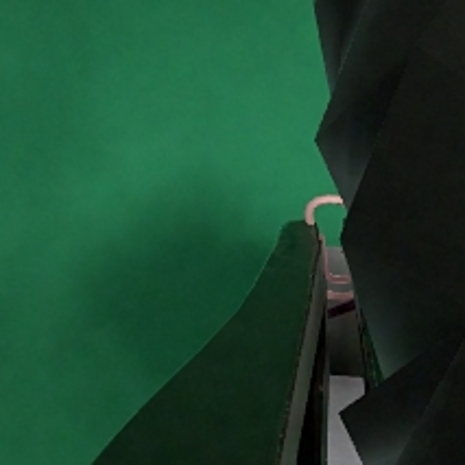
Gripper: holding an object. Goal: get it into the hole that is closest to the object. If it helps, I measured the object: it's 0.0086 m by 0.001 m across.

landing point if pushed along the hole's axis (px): (344, 300)

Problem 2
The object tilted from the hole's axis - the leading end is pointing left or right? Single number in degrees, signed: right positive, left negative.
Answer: -8

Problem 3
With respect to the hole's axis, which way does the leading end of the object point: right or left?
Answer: left

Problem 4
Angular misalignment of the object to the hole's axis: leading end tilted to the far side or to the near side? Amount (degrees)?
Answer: far side, 16°

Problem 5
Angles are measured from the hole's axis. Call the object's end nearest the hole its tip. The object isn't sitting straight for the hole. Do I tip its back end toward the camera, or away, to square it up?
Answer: Away
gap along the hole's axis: 0.6 mm
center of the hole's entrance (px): (346, 307)
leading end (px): (343, 298)

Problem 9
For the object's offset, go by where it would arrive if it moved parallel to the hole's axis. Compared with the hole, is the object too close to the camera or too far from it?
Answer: Too far

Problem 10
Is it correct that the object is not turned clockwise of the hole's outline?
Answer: No
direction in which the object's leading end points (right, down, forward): [0.07, 0.58, 0.81]
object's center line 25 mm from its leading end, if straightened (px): (298, 186)
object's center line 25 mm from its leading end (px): (334, 209)
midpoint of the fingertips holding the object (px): (338, 245)
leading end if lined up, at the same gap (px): (345, 305)
